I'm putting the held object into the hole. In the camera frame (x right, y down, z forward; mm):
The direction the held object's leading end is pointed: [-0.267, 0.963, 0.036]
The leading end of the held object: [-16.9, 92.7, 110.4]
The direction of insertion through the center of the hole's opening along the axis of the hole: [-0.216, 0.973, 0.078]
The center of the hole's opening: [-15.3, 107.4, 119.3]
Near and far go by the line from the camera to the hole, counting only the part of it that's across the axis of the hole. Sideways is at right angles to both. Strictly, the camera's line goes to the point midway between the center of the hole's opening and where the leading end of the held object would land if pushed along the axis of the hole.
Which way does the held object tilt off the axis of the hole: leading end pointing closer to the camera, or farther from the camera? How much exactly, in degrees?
Closer, 2.6 degrees
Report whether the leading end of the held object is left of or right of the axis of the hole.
Left
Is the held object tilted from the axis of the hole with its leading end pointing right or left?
Left
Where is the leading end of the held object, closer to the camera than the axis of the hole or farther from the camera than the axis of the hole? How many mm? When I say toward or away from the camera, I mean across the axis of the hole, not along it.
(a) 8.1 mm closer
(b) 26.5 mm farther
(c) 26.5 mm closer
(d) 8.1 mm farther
a
